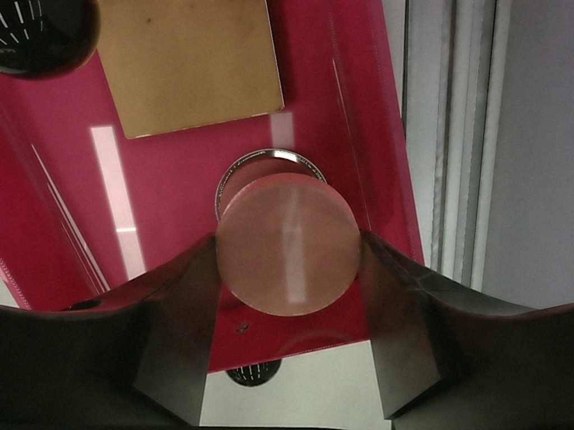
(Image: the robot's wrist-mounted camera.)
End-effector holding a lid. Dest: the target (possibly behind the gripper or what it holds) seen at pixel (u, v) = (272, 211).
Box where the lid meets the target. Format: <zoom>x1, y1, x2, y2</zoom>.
<zoom>200, 120, 410, 330</zoom>
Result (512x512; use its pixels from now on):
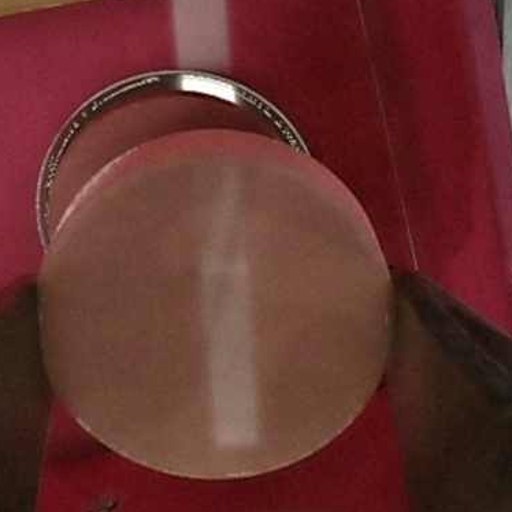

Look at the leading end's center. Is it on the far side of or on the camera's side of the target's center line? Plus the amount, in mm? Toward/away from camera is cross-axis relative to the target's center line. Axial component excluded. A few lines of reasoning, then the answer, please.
Leading end at [214, 293], target at [177, 223]
Gap along the axis ≈ 21.5 mm
Pushed straight on, it lands at [215, 247]
Its miss has a component of 20.7 px away from the camera
Scale that way ≈ 5.01 px/mm
Offset = 20.7 / 5.01 = 4.1 mm
So: 4.1 mm to the far side

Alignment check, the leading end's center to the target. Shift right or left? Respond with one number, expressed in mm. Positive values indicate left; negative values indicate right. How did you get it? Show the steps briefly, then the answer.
Leading end at [214, 293], target at [177, 223]
Gap along the axis ≈ 21.5 mm
Pushed straight on, it lands at [215, 247]
Its miss has a component of 40.0 px right
Scale that way ≈ 5.35 px/mm
Offset = 40.0 / 5.35 = 7.5 mm
So: 7.5

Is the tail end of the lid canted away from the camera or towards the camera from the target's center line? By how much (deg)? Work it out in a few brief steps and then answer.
If it were straight, the lid would be seen about 24° from end-on
It's seen about 24° from end-on
Its tail end leans 24 - 24 = 0°
So: 0°
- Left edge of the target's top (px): [46, 214]
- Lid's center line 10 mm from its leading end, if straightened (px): [214, 319]
